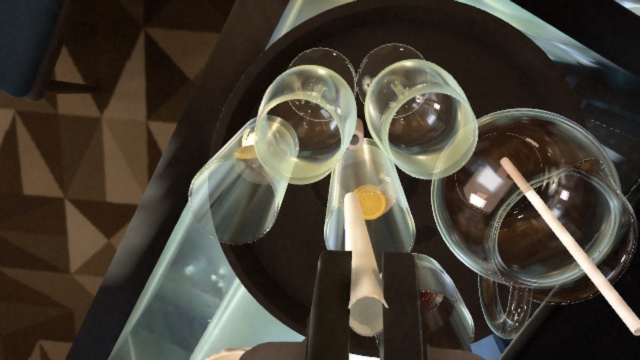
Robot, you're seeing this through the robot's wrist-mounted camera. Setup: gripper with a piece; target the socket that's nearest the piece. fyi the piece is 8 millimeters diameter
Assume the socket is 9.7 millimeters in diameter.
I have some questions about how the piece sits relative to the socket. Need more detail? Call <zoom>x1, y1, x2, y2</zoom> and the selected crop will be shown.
<zoom>270, 120, 400, 250</zoom>
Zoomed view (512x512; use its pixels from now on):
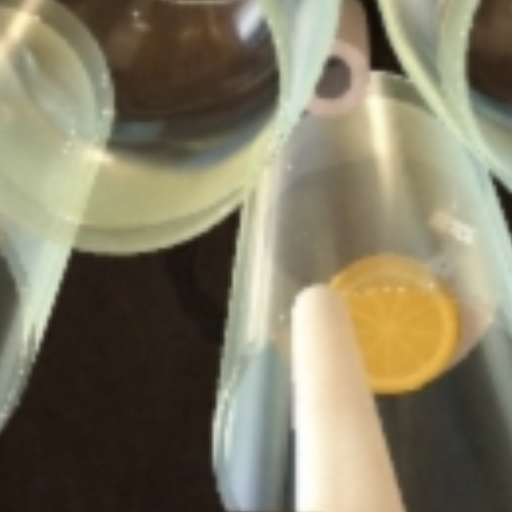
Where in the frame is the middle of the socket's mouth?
[329, 77]
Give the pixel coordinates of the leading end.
[320, 312]
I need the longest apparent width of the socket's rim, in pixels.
46
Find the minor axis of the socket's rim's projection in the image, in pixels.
44
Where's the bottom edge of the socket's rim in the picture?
[329, 100]
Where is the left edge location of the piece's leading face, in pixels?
[292, 311]
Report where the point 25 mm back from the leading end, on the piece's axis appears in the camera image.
[323, 332]
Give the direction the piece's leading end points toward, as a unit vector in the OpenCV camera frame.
[0.04, -0.07, 1.00]
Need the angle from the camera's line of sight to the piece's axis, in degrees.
6
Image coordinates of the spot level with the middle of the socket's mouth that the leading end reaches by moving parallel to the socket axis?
[326, 75]
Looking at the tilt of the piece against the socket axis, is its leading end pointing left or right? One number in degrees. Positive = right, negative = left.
-1
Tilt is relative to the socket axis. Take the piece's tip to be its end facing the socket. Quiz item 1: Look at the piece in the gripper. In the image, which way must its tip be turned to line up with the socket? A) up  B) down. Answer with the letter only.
A
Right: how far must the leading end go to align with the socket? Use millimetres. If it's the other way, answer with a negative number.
0.8
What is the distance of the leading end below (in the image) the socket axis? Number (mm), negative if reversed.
-0.5
